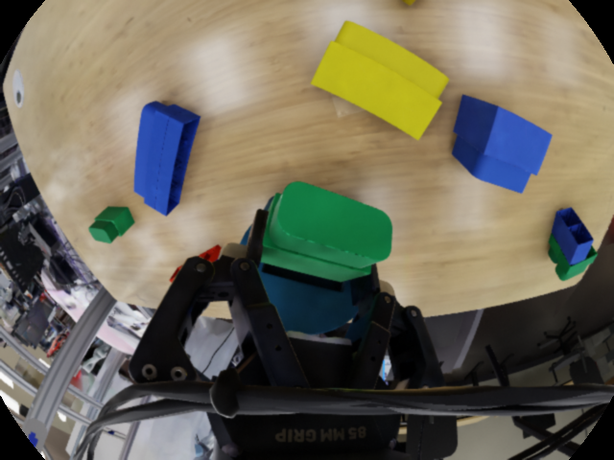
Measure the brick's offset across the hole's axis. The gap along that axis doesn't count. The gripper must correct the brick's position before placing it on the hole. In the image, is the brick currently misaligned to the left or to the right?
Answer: To the left
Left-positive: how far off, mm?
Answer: 5.3 mm
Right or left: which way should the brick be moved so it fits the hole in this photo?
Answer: right
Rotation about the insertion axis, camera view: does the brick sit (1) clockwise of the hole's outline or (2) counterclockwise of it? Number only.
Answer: 2
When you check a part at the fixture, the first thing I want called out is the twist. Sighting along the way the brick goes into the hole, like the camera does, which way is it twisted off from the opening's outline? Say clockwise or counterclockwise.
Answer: counterclockwise
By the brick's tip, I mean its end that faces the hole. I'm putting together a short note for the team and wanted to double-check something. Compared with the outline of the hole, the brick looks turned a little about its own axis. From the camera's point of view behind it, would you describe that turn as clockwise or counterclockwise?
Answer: Counterclockwise
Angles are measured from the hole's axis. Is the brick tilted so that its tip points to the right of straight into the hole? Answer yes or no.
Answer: no
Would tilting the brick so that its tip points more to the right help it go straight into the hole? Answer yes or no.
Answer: yes
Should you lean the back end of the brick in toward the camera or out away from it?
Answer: away
